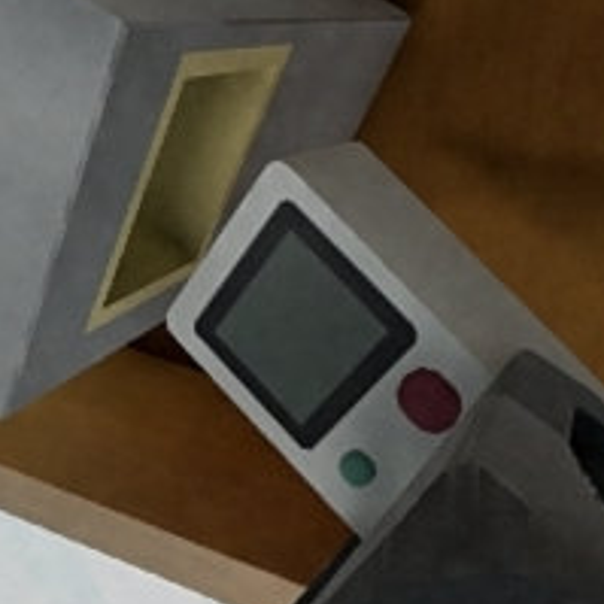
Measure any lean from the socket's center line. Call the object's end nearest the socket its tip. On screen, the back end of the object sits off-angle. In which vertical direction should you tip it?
Up

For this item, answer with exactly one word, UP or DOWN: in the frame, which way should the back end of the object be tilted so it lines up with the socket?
UP
